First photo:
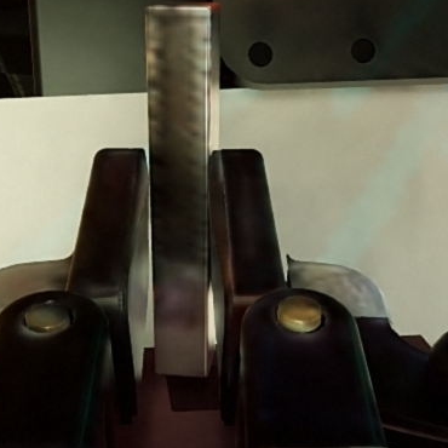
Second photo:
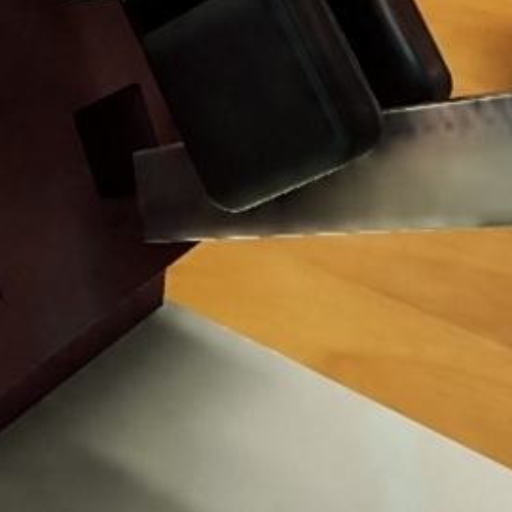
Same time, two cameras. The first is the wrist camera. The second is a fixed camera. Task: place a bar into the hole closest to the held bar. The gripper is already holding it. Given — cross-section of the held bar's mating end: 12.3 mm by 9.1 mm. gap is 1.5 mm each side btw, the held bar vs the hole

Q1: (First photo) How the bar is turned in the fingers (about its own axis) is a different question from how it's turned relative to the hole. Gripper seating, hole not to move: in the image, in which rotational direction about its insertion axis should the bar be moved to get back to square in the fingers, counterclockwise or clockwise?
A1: Counterclockwise

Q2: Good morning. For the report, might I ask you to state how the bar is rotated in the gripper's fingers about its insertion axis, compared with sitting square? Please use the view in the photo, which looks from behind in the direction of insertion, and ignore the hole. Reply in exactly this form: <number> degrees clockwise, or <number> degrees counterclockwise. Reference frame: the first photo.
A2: 8 degrees clockwise

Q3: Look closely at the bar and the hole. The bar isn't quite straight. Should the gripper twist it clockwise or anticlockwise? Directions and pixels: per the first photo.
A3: anticlockwise

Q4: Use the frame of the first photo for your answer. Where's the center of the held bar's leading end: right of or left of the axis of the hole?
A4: Left

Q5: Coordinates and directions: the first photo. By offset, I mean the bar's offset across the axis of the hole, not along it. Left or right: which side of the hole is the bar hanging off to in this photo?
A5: left

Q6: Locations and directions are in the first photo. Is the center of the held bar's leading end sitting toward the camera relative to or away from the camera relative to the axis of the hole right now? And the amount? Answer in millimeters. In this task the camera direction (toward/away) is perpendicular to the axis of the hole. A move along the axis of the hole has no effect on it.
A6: Away, 6.0 mm

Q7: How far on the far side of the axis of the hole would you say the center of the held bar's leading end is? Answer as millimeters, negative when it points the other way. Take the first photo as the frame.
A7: 6.0
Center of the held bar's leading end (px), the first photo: (185, 362)
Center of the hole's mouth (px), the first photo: (203, 386)
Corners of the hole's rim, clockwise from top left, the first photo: (164, 367), (232, 364), (247, 408), (171, 412)
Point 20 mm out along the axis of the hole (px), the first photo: (204, 275)
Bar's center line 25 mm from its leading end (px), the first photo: (185, 223)
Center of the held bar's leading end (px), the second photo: (160, 191)
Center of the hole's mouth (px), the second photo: (124, 153)
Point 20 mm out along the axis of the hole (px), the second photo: (247, 136)
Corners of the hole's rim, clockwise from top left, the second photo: (71, 113), (138, 79), (173, 189), (110, 232)
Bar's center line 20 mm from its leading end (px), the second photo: (284, 179)
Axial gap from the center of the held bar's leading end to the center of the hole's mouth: 1.4 mm
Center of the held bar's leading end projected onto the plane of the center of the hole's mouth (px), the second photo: (152, 192)
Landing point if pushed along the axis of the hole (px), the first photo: (185, 369)
